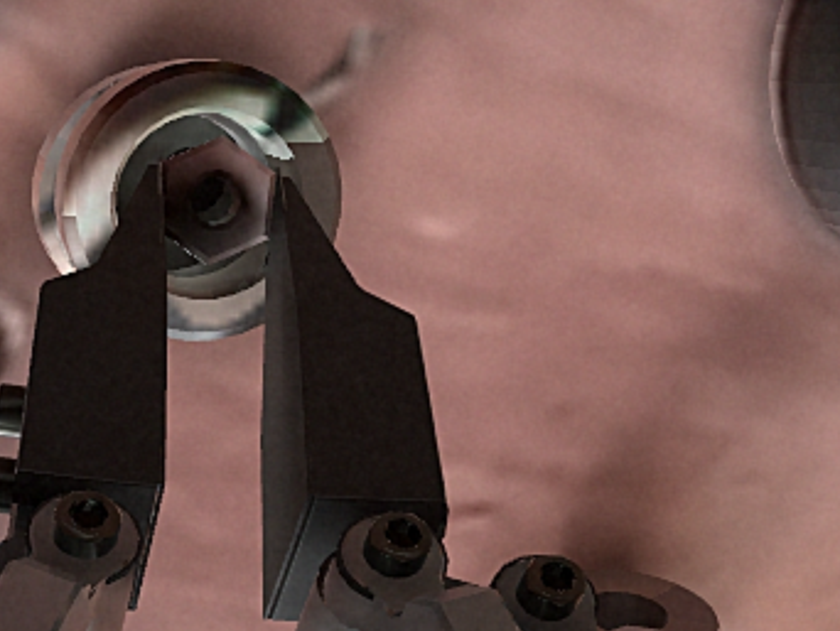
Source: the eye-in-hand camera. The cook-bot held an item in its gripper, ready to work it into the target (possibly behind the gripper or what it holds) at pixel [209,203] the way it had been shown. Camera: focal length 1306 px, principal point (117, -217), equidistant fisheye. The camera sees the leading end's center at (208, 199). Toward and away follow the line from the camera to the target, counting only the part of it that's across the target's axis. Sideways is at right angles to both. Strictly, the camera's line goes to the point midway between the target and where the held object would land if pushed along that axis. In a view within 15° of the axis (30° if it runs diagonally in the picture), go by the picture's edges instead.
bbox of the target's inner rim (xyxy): [113, 108, 301, 296]
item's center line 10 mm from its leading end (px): (216, 200)
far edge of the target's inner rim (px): (289, 247)
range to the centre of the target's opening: 17.3 cm
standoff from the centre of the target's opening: 4 mm
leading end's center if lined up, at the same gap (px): (217, 208)
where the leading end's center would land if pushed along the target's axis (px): (200, 195)
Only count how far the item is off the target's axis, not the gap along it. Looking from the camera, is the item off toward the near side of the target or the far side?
Near side
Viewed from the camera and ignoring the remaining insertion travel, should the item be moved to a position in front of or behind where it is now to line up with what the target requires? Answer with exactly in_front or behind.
behind
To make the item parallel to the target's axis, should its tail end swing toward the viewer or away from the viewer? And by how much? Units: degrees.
10.7° away
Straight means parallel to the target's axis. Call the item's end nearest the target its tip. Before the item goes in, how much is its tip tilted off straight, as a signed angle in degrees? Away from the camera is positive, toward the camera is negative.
+10.7°
